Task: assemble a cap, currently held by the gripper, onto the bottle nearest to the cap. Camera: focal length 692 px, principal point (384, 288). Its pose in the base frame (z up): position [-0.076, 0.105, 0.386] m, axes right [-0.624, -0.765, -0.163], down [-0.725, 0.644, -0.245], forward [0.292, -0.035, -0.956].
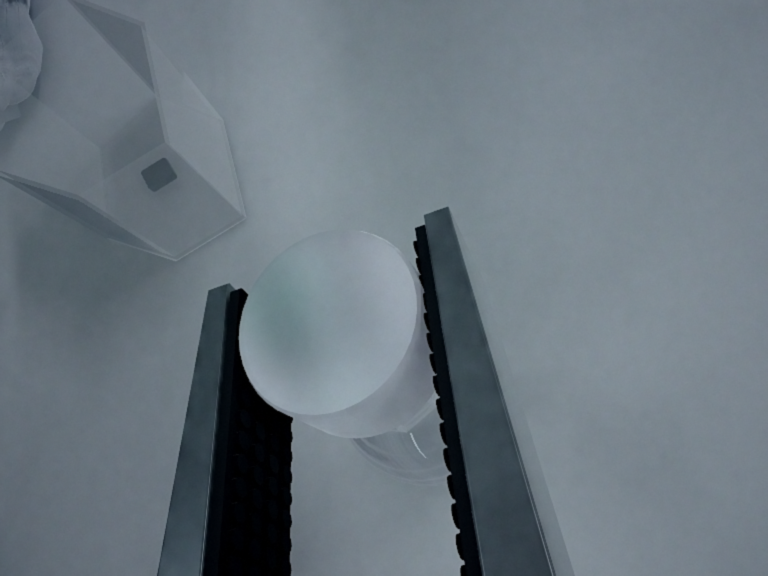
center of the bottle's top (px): (380, 375)
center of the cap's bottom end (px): (366, 350)
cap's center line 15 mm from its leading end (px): (332, 324)
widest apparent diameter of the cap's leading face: 176 px
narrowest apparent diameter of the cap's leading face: 154 px
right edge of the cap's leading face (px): (451, 342)
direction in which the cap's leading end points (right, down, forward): [0.35, 0.38, 0.86]
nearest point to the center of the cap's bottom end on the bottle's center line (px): (343, 347)
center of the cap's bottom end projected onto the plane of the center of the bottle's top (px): (398, 378)
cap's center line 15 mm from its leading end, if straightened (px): (349, 336)
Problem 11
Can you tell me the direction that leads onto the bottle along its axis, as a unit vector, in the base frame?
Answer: [0.00, 0.00, -1.00]
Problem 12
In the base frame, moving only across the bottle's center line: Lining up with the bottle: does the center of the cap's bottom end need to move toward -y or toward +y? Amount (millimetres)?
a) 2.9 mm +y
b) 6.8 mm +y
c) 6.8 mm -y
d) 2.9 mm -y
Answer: a
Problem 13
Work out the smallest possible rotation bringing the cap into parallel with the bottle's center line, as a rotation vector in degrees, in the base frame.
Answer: [3, -14, 0]
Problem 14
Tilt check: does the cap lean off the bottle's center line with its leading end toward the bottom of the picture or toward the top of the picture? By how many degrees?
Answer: down, 9 deg
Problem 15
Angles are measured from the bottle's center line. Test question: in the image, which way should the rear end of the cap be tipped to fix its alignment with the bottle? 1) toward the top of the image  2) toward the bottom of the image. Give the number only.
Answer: 2
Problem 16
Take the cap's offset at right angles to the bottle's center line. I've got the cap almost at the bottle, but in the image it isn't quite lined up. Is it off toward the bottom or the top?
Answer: bottom
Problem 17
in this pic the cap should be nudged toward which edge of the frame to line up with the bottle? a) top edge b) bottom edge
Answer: a
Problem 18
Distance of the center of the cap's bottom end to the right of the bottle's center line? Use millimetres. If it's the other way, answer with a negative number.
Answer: +4.4
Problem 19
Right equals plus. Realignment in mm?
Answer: -4.4 mm
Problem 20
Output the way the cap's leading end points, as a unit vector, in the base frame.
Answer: [-0.24, -0.06, -0.97]
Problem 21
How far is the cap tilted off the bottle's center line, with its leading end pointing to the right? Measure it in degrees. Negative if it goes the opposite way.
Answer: +11
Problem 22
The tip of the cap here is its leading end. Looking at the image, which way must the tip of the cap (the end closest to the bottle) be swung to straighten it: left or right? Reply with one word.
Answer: left
